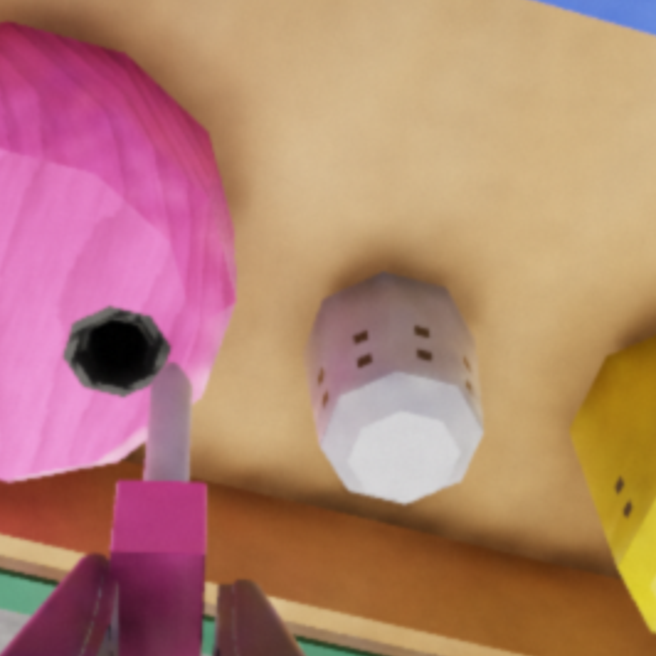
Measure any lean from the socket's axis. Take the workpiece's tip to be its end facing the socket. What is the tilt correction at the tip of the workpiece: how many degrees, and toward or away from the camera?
5° toward the camera
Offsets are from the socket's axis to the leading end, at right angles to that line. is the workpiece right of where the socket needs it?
yes
